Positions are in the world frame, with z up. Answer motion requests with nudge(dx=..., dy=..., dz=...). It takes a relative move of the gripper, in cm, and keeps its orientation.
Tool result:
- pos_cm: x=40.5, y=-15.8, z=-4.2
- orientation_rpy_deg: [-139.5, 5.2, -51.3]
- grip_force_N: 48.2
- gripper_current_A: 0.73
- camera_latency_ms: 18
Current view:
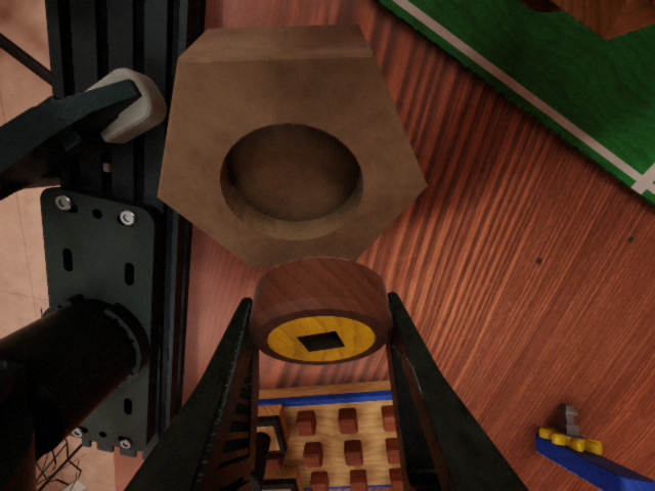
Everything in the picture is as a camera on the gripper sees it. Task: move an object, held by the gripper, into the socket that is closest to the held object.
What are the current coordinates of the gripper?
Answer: x=40.5, y=-15.8, z=-4.2
